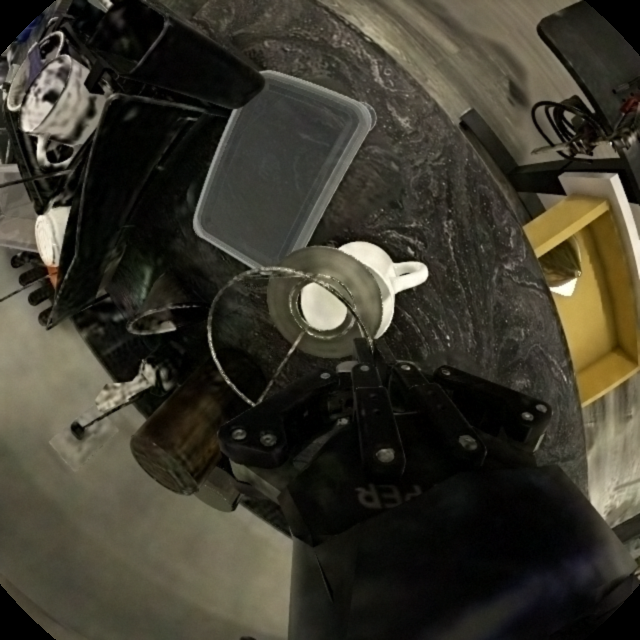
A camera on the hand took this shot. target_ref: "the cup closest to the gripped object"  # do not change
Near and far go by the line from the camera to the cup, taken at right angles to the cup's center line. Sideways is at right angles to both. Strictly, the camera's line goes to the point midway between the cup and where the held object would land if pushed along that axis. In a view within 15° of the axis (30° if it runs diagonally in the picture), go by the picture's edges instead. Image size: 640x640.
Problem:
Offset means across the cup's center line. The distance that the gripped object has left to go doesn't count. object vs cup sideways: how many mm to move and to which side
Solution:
16.1 mm, right

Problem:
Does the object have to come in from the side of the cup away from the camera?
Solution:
Yes
